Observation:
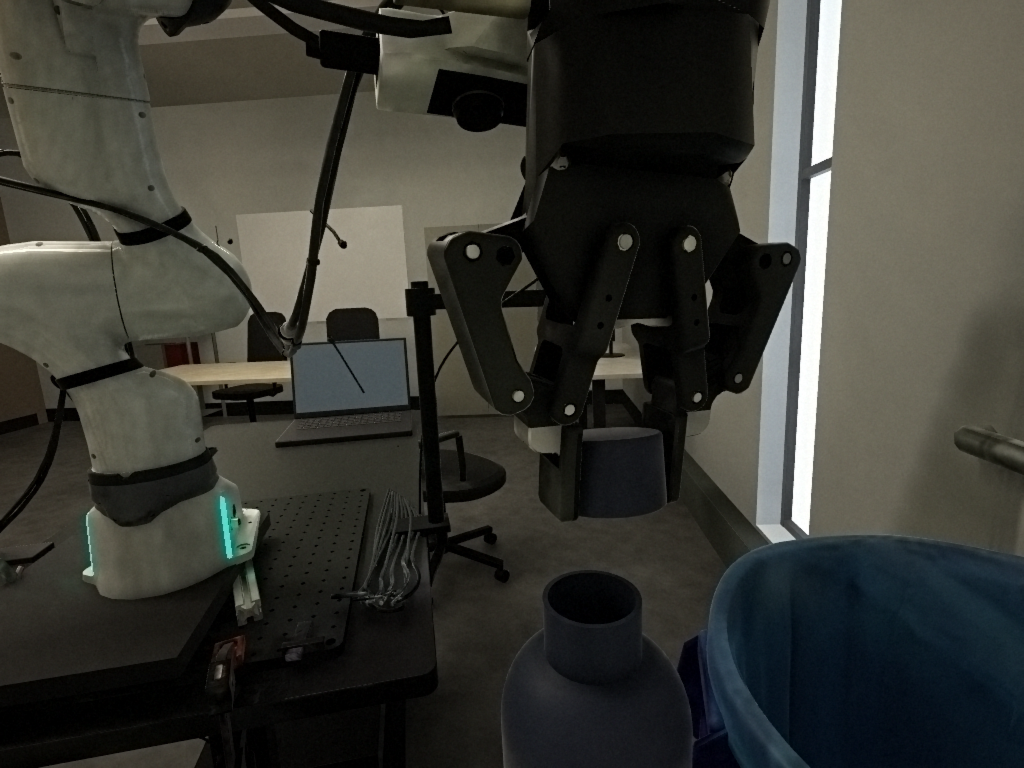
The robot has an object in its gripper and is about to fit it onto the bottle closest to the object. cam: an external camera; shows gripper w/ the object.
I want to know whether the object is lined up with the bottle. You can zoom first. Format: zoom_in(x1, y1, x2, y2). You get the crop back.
zoom_in(450, 410, 740, 700)
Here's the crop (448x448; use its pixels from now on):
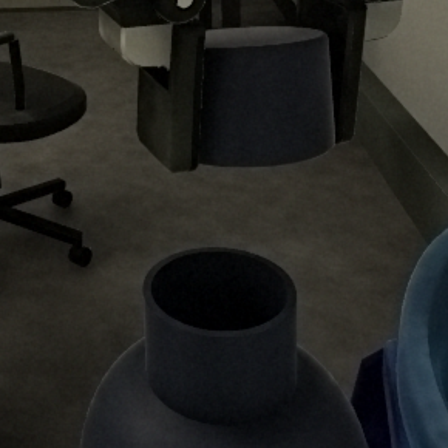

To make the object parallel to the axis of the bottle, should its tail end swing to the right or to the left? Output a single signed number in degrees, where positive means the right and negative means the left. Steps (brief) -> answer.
Leading end at (249, 145)
20 mm back along its center line: (244, 67)
If it were straight, that would be at (249, 70)
The difference has a component of 4.4 px to the left
At about 4.0 px/mm, that's 4.4 / 4.0 = 1.1 mm
Its tail end leans asin(1.1 / 20) = 3° that way, so its leading end points to the right
Final answer: 3

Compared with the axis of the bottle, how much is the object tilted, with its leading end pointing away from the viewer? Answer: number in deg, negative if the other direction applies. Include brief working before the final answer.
Leading end at (249, 145)
20 mm back along its center line: (244, 67)
If it were straight, that would be at (249, 70)
The difference has a component of 3.9 px away from the viewer
At about 1.26 px/mm, that's 3.9 / 1.26 = 3.1 mm
Its tail end leans asin(3.1 / 20) = 9° that way, so its leading end points toward the viewer
Final answer: -9

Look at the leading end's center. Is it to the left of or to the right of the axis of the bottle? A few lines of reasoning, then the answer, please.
Leading end at (249, 145), bottle at (218, 287)
Gap along the axis ≈ 27.4 mm
Pushed straight on, it lands at (251, 243)
Its miss has a component of 33.3 px to the right
Scale that way ≈ 4.04 px/mm
Offset = 33.3 / 4.04 = 8.2 mm
Final answer: right

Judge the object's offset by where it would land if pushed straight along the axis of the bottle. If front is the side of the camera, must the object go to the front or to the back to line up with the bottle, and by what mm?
To the front, 20.7 mm.

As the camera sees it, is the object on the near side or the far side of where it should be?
the far side

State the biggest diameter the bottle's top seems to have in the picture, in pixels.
154 px

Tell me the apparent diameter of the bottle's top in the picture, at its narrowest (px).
89 px

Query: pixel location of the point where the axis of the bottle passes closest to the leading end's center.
(216, 180)
